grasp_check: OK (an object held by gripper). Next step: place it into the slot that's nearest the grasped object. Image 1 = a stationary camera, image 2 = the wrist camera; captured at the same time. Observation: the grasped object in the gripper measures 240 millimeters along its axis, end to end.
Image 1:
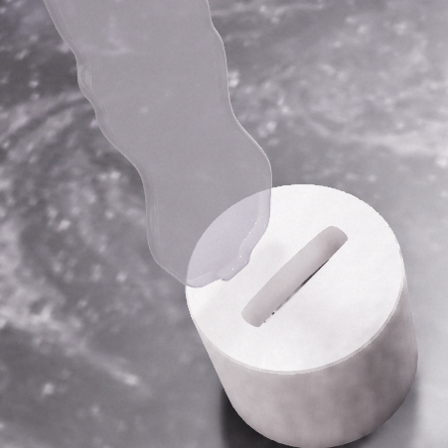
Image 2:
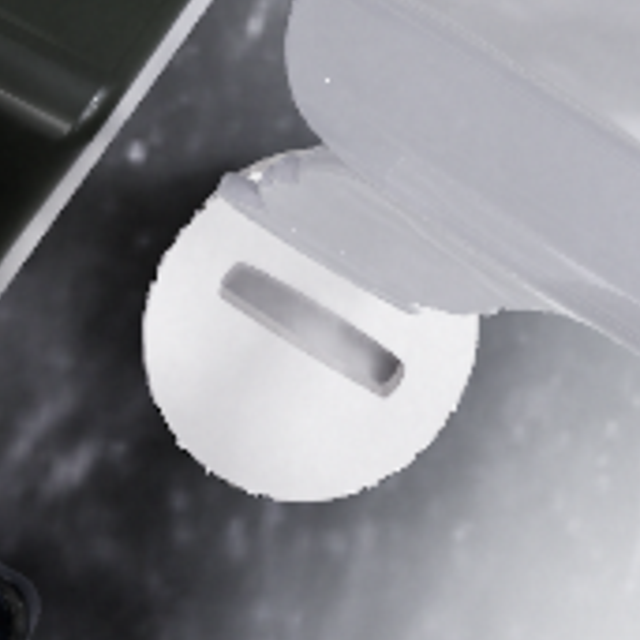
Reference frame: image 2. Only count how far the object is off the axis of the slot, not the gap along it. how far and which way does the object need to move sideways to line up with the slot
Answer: 1.5 mm right

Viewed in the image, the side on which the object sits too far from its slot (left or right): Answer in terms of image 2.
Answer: Left

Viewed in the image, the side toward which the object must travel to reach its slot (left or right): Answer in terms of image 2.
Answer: Right

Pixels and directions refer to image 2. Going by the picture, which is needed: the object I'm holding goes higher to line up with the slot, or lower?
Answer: lower

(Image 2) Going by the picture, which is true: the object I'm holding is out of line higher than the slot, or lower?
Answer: higher

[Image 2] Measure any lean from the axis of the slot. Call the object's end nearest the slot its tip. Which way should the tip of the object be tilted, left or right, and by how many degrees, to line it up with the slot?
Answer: Right, 9 degrees

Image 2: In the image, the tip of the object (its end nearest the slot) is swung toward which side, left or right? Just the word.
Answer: left

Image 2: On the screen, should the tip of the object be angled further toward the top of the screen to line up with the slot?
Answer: Yes

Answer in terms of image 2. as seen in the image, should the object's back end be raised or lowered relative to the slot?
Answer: it should be lowered.

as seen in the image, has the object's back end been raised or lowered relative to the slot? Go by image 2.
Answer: it's been raised.
